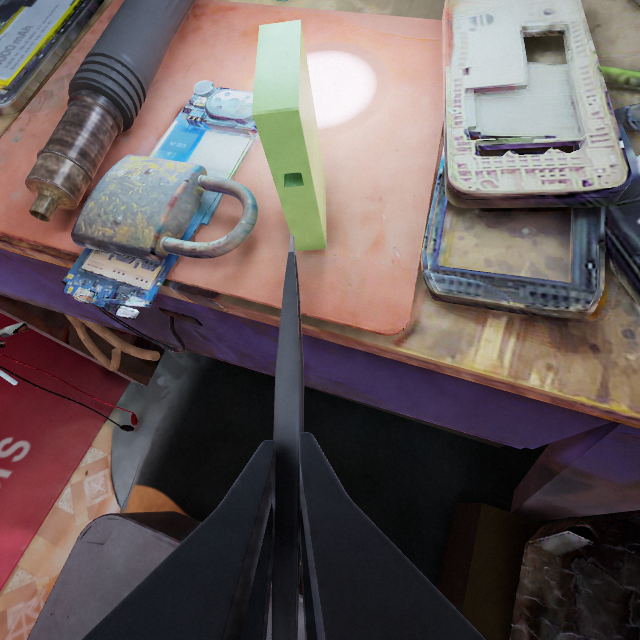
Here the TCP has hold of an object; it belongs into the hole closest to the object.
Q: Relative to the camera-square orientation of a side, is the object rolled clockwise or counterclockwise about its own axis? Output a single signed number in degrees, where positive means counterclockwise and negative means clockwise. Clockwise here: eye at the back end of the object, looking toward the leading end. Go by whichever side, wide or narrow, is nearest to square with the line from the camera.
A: 17.9
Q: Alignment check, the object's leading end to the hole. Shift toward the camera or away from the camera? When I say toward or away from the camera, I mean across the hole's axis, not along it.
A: away
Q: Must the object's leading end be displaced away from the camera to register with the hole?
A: yes
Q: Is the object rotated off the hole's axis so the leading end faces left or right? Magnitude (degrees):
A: left, 0.2°
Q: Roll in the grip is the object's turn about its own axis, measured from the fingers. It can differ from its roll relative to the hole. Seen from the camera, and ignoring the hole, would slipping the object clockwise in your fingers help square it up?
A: Yes
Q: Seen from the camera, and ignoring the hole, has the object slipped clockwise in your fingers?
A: No
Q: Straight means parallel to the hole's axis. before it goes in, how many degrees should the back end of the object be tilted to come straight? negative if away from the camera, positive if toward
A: +5.0°
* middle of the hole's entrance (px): x=292, y=180
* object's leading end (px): x=292, y=234
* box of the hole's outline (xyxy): [280, 172, 304, 187]
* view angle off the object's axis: 59.4°
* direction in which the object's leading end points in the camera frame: [0.00, -0.95, 0.33]
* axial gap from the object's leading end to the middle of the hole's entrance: 24.5 mm
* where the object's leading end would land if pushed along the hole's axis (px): x=294, y=175
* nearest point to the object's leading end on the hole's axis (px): x=290, y=238
